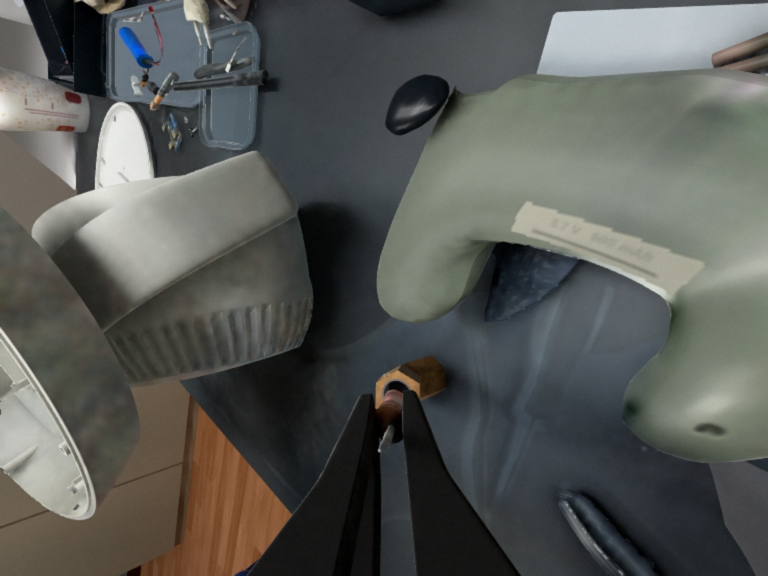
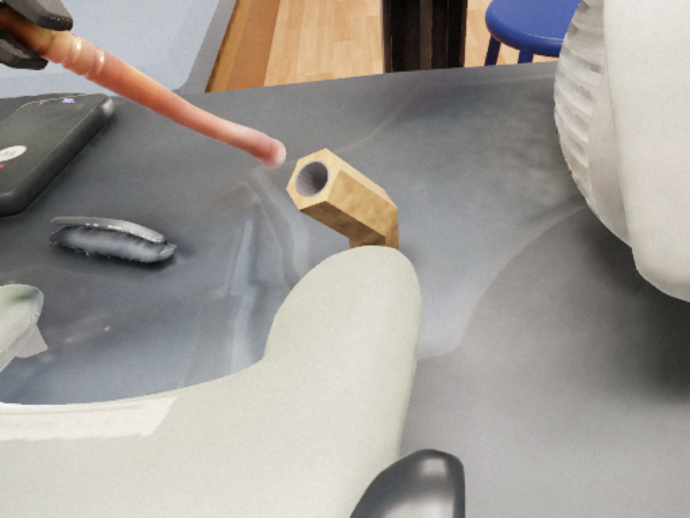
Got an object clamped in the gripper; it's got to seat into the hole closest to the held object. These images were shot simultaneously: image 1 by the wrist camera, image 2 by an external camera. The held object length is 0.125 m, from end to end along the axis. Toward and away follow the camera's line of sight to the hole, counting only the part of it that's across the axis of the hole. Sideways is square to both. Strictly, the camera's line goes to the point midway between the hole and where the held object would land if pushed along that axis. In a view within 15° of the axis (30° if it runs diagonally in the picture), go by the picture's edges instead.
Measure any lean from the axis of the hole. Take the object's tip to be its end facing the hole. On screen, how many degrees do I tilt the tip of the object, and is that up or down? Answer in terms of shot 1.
4.7°, up
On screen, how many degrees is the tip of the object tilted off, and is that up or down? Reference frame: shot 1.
4.7°, down
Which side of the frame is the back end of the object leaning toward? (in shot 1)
Right
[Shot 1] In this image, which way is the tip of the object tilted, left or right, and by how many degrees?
Left, 2.7 degrees
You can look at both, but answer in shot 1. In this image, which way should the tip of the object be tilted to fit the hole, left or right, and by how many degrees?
Right, 2.7 degrees
